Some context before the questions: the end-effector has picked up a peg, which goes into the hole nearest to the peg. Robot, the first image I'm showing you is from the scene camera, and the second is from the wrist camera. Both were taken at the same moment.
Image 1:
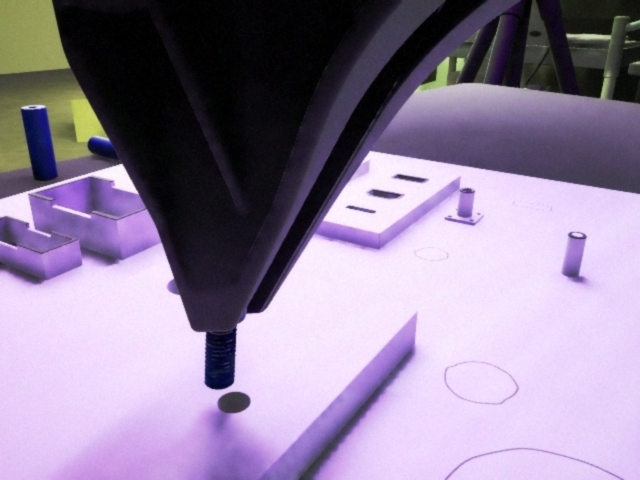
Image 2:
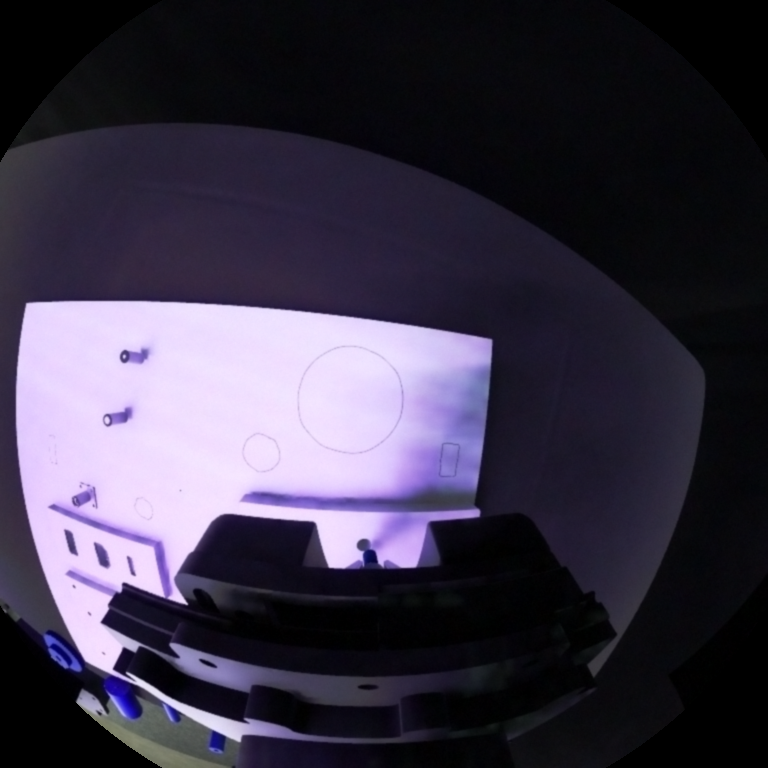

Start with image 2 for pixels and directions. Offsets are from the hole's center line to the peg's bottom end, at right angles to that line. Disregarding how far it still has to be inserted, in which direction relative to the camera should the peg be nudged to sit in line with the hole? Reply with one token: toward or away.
toward

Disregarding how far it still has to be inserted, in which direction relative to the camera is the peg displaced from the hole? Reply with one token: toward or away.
away

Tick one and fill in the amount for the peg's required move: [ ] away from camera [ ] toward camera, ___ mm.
Toward camera, 3.3 mm

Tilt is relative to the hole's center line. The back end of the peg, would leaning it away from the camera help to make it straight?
Yes

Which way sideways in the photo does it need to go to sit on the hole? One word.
left

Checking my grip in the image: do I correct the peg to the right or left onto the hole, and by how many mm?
Left, 1.3 mm

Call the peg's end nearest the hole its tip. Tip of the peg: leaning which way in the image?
Right

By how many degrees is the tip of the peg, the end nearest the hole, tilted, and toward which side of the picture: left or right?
4° to the right

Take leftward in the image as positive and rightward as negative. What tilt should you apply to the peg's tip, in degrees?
4°
